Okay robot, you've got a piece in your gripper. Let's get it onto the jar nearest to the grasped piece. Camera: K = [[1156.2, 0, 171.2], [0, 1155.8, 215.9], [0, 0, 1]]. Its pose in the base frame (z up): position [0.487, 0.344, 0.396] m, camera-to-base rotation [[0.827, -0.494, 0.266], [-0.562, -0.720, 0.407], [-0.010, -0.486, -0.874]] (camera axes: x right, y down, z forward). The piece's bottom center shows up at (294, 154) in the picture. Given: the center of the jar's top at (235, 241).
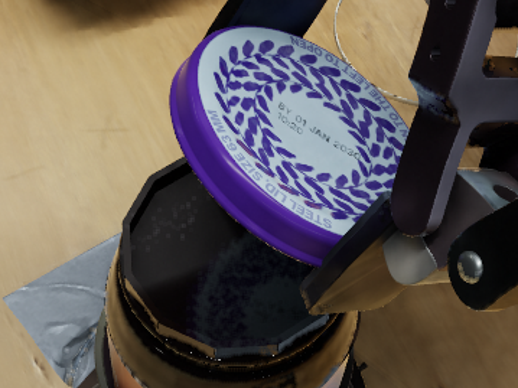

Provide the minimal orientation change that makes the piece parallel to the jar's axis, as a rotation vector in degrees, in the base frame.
[-6, -31, 0]

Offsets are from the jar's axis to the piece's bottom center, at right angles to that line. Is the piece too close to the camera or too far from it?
Too far

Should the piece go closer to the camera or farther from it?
Closer

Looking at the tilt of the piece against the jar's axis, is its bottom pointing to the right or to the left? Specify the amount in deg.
Left, 27°

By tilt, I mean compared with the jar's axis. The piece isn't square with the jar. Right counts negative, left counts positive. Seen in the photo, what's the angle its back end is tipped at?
-27°

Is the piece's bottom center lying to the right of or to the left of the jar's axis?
Right

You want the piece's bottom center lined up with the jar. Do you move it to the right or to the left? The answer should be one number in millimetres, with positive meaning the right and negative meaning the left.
-12

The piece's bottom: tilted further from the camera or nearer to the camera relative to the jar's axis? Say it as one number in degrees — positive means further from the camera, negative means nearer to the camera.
-18

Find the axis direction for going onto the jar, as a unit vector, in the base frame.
[0.00, 0.00, -1.00]

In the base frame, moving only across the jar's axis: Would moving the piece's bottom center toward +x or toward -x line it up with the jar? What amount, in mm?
-x, 11 mm

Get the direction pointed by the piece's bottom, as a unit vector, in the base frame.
[-0.52, 0.11, -0.85]

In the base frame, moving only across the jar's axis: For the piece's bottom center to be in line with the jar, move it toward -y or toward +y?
+y
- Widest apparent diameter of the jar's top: 232 px
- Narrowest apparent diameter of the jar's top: 203 px
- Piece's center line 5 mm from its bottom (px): (307, 140)
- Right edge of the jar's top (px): (352, 255)
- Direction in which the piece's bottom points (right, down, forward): [-0.48, 0.59, 0.65]
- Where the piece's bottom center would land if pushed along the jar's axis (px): (282, 233)
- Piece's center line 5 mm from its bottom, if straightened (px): (296, 142)
